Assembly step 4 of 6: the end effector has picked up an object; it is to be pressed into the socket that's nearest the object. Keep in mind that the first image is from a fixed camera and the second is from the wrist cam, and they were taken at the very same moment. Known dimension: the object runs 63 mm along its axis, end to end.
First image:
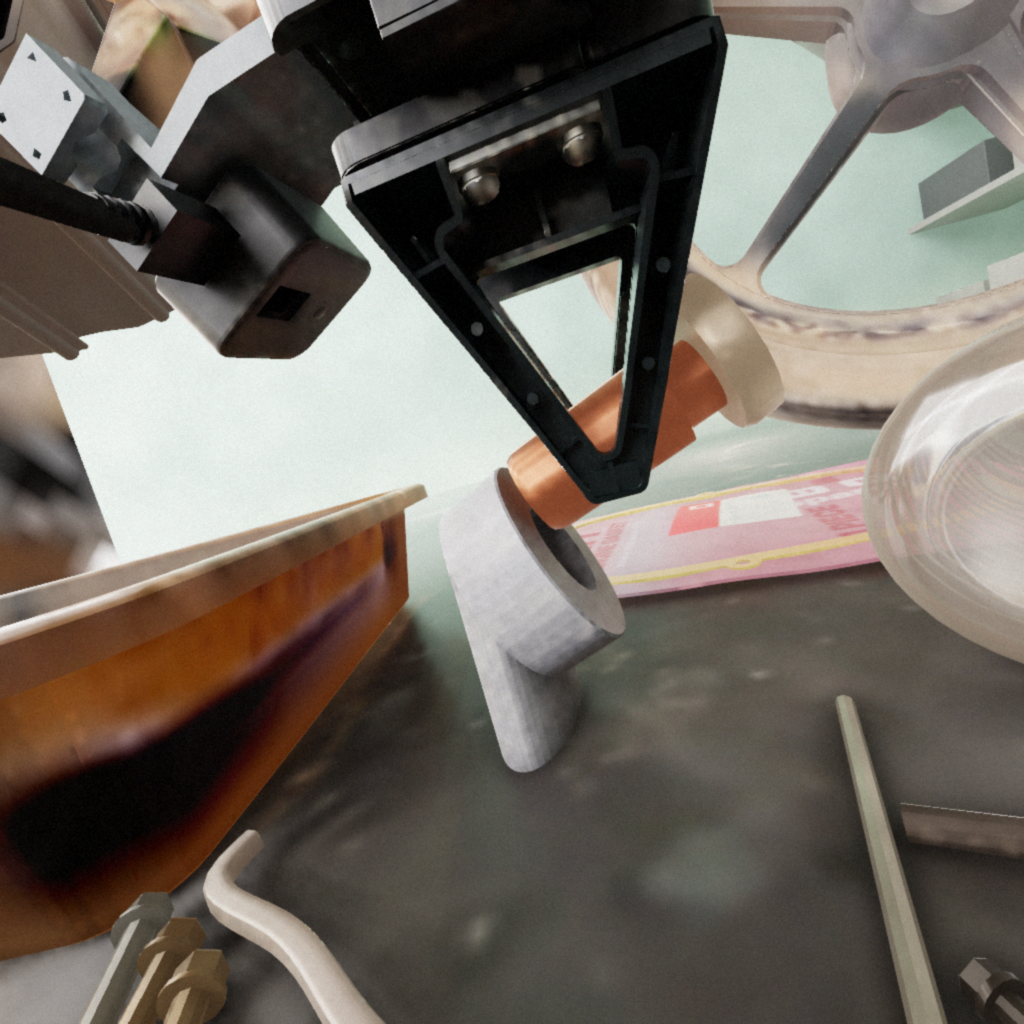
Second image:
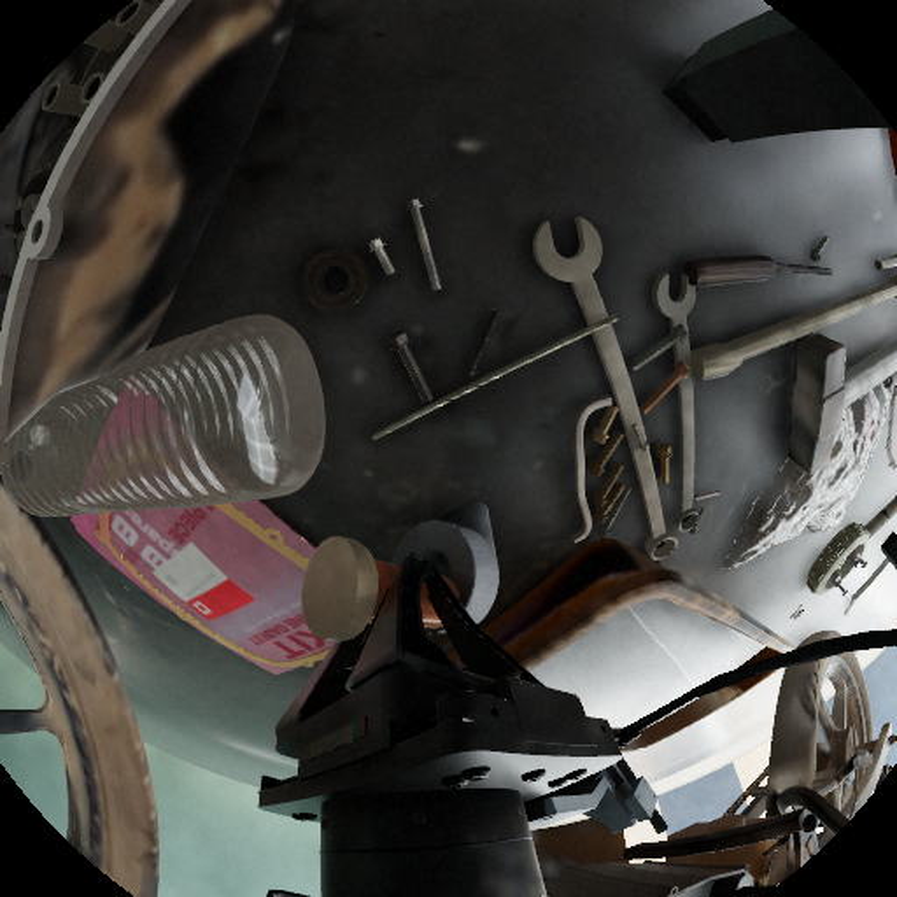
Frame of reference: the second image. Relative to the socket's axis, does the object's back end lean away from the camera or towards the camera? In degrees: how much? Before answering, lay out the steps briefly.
Leading end at [439, 601]
50 mm back along its center line: [353, 587]
If it were straight, that would be at [355, 592]
The difference has a component of 2.9 px away from the camera
At about 1.58 px/mm, that's 2.9 / 1.58 = 1.8 mm
Its back end leans asin(1.8 / 50) = 2° that way, so its leading end points towards the camera
Answer: Away, 2°

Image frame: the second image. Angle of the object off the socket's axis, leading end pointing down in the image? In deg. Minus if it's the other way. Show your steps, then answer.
Leading end at [439, 601]
50 mm back along its center line: [353, 587]
If it were straight, that would be at [355, 592]
The difference has a component of 4.5 px up in the image
At about 2.54 px/mm, that's 4.5 / 2.54 = 1.8 mm
Its back end leans asin(1.8 / 50) = 2° that way, so its leading end points down in the image
Answer: 2

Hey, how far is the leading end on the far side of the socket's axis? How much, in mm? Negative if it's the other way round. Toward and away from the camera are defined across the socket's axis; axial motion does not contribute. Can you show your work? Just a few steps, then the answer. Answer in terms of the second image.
The second image: leading end at [439, 601], socket at [427, 575]
The first image: leading end at [533, 494], socket at [563, 546]
Let g be the gap along the axis, d the offset away from the second image's camera, and s the offset downward in the second image
s ≈ 12.2 mm
In the second image it looks -7.7 mm out along the axis: 0.67 g + 0.74 d - 0.03 s = -7.7
In the first image it looks 1.9 mm out along the axis: 0.97 g + 0.21 d + 0.1 s = 1.9
Solving: g = 3.5 mm, d = -13.1 mm
Answer: -13.1

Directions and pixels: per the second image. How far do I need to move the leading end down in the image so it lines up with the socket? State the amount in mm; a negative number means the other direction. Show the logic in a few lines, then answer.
Leading end at [439, 601], socket at [427, 575]
Gap along the axis ≈ 3.7 mm
Pushed straight in, it lands at [444, 602]
Its miss has a component of 24.1 px down in the image
Scale that way ≈ 1.98 px/mm
Offset = 24.1 / 1.98 = 12.2 mm
Answer: -12.2
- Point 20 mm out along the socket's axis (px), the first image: [619, 504]
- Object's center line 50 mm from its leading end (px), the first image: [691, 380]
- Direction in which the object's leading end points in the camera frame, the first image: [-0.79, 0.56, 0.26]
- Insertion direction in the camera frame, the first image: [-0.75, 0.60, 0.28]
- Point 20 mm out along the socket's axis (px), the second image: [398, 570]
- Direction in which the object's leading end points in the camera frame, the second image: [0.65, 0.38, 0.66]
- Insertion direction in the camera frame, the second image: [0.62, 0.35, 0.70]
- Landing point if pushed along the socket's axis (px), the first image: [523, 501]

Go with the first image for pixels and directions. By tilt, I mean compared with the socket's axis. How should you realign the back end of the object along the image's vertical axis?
Tilt it up

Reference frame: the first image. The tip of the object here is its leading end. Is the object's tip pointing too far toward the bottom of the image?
No
